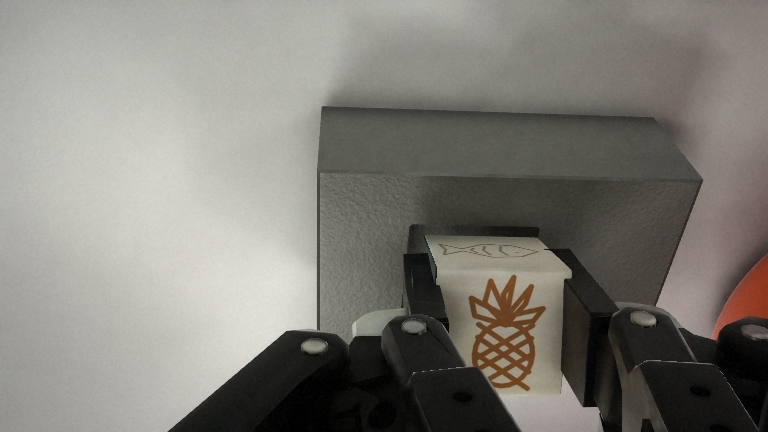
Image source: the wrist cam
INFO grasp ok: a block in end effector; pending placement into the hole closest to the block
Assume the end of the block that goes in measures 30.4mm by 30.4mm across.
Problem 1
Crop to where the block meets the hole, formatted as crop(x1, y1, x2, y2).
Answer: crop(320, 92, 660, 432)
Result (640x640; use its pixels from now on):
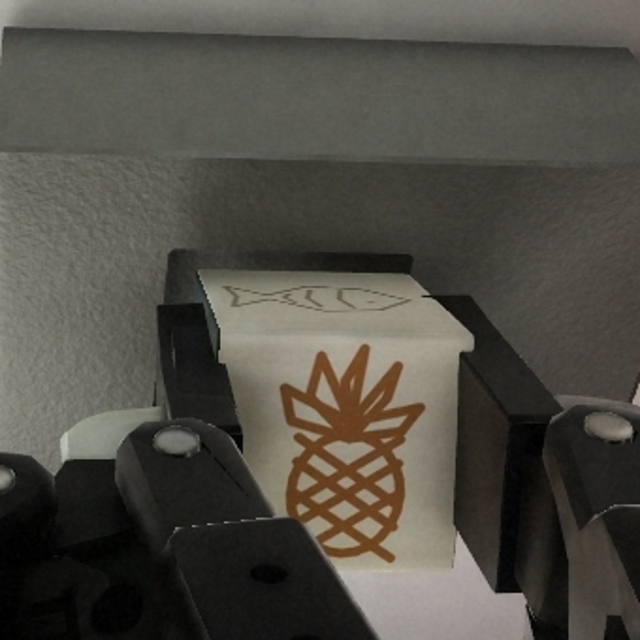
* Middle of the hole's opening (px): (276, 347)
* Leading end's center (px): (296, 374)
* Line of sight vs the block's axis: 20 deg
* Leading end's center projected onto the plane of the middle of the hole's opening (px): (289, 344)
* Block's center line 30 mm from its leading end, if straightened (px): (333, 535)

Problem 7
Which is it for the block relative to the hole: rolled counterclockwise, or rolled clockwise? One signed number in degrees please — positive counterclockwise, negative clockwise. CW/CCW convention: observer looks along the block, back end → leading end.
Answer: 0

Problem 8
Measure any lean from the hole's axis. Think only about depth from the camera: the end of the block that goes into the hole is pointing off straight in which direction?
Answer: Away from the camera
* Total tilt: 23 deg
